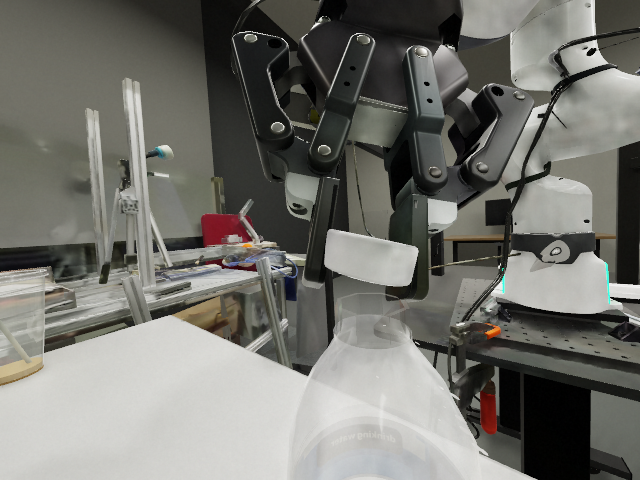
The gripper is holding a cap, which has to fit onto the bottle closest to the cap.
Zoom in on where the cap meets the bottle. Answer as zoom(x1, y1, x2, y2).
zoom(300, 190, 470, 360)
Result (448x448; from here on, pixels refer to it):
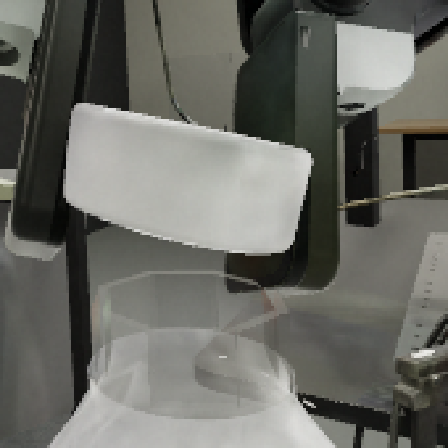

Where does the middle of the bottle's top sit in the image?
[184, 297]

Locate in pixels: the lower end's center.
[168, 217]

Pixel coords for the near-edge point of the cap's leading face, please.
[169, 242]

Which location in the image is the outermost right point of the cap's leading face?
[288, 246]

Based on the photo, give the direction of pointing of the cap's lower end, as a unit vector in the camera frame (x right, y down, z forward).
[-0.20, 0.98, 0.07]

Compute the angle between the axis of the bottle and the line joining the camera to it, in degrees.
71°

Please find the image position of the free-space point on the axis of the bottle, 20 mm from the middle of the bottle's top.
[176, 137]

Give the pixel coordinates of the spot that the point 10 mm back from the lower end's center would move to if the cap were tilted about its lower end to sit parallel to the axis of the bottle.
[164, 139]

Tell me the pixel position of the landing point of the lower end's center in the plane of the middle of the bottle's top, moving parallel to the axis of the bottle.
[171, 293]

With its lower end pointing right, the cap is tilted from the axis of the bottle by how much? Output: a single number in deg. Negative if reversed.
-15

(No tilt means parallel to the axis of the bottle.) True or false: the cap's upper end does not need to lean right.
true

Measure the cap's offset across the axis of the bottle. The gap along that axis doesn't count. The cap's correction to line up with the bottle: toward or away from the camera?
Toward

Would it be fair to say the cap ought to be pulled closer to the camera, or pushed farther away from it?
pulled
